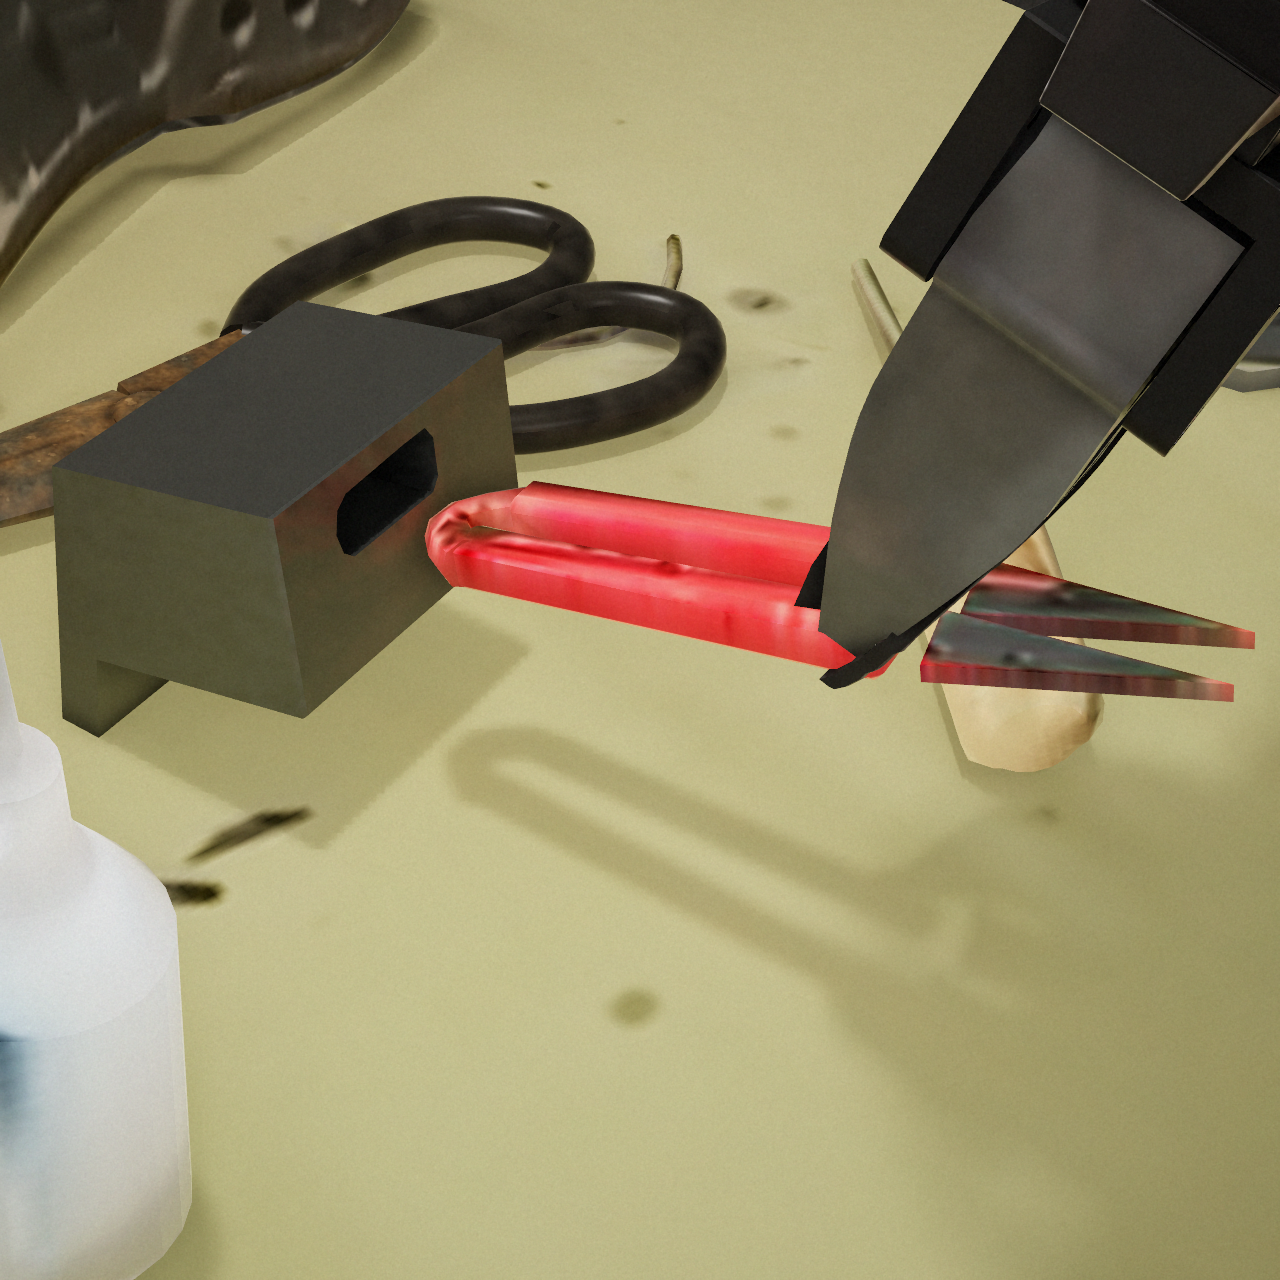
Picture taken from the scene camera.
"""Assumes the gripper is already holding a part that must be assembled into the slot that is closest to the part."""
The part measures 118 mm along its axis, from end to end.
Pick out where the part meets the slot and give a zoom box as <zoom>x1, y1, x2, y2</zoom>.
<zoom>120, 170, 850, 900</zoom>
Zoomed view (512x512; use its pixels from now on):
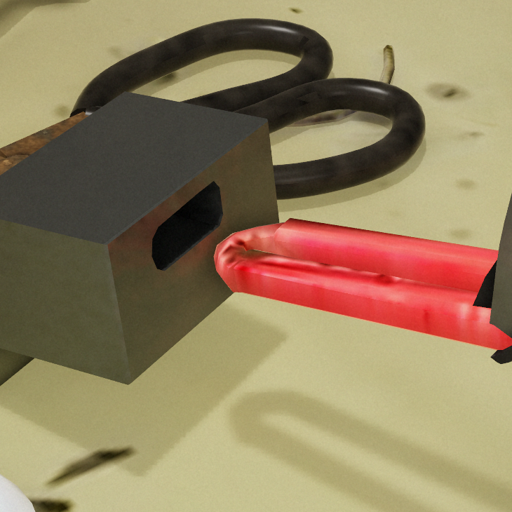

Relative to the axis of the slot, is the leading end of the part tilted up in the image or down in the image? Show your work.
Leading end at (222,250)
50 mm back along its center line: (435,290)
If it were straight, that would be at (437,301)
The difference has a component of 9.7 px up in the image
At about 5.23 px/mm, that's 9.7 / 5.23 = 1.9 mm
Its back end leans asin(1.9 / 50) = 2° that way, so its leading end points down in the image
Final answer: Down

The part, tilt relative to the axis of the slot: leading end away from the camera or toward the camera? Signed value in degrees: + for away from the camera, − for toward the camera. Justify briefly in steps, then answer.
If it were straight, the part would be seen about 58° from end-on
It's seen about 56° from end-on
Its back end leans 58 - 56 = 2° toward the camera, so its leading end points away from the camera
Final answer: 2

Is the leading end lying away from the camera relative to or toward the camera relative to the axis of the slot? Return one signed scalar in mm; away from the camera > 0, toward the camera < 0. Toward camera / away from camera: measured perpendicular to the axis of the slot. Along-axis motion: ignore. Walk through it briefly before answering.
Leading end at (222,250), slot at (187,227)
Gap along the axis ≈ 3.2 mm
Pushed straight in, it lands at (209,247)
Its miss has a component of 25.8 px away from the camera
Scale that way ≈ 2.7 px/mm
Offset = 25.8 / 2.7 = 9.6 mm
Final answer: 9.6
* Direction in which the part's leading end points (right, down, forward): [-0.86, -0.18, 0.49]
